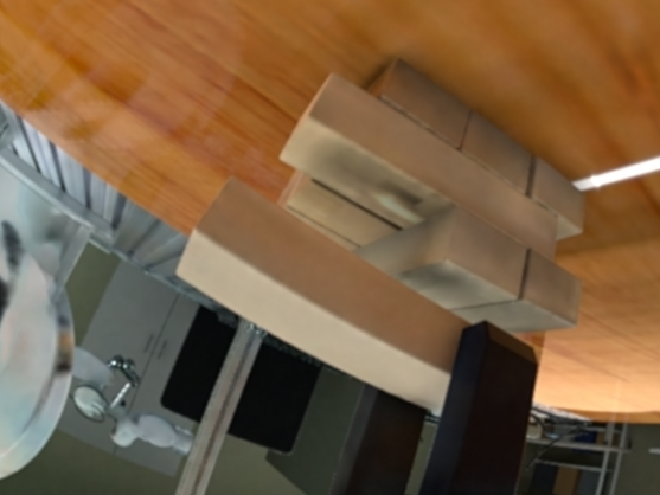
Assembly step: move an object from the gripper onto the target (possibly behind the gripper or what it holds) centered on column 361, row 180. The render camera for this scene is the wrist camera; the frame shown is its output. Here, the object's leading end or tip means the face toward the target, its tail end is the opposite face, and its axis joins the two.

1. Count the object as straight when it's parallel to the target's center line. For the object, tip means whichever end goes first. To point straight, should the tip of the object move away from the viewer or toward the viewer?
toward
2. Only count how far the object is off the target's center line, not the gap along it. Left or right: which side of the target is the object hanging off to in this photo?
right
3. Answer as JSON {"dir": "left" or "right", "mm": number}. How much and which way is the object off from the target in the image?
{"dir": "right", "mm": 9.1}
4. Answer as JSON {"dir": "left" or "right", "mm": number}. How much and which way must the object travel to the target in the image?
{"dir": "left", "mm": 9.1}
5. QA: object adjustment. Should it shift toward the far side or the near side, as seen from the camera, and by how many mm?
Near side, 4.2 mm
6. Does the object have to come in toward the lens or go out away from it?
in
